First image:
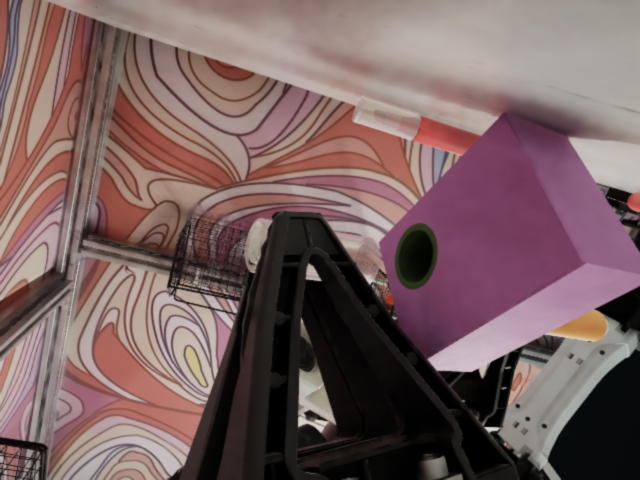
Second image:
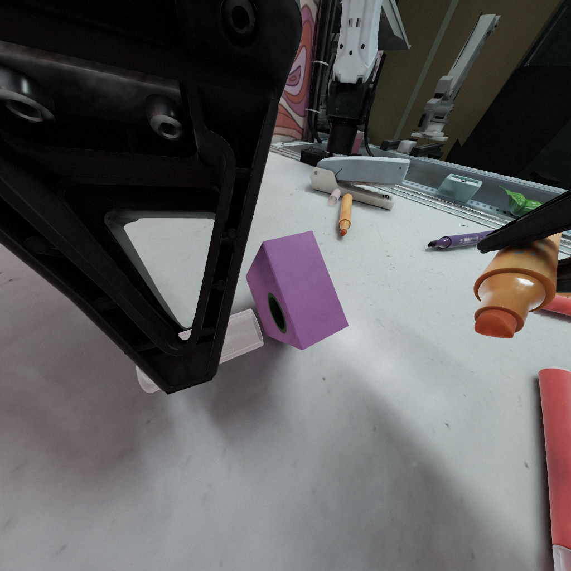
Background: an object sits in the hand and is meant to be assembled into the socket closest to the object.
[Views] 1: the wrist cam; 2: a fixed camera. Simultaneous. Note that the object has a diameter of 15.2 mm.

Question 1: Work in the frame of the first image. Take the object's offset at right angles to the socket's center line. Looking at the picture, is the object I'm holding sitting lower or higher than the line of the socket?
lower
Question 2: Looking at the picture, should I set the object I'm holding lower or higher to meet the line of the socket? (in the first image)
higher
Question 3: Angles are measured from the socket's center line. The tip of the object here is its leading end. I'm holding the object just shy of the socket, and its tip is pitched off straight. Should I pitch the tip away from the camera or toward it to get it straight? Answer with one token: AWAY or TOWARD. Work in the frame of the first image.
TOWARD
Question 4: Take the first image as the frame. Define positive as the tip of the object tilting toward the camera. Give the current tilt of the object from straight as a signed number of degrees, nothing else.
-2
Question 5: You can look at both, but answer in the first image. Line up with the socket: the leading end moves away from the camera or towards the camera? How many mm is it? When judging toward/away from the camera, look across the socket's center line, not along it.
7.8 mm towards
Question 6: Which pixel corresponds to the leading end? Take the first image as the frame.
(366, 261)
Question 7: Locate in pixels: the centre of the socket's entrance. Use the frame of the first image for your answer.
(414, 256)
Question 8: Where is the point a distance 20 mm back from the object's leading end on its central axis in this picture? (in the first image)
(308, 253)
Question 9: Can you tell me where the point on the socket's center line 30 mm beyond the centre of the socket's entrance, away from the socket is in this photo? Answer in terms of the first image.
(328, 240)
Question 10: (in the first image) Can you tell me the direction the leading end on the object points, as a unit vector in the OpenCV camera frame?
[0.88, 0.15, 0.45]
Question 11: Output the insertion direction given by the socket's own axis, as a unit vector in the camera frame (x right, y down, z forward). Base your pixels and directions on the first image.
[0.89, 0.16, 0.43]
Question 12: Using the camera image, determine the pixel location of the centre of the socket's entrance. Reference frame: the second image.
(276, 313)
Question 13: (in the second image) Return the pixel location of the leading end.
(256, 326)
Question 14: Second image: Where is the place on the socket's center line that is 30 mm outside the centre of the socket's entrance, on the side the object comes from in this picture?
(210, 339)
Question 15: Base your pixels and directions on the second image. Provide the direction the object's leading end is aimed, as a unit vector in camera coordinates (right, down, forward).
[0.89, -0.28, 0.35]
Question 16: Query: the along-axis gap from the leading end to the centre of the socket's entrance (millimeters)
12.0
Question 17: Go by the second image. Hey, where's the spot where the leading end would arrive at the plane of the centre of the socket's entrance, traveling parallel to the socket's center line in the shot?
(283, 315)
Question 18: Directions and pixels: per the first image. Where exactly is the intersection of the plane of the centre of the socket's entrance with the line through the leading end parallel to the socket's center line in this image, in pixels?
(397, 267)
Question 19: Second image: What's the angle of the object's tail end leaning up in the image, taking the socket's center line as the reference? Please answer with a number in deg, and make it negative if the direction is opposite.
1
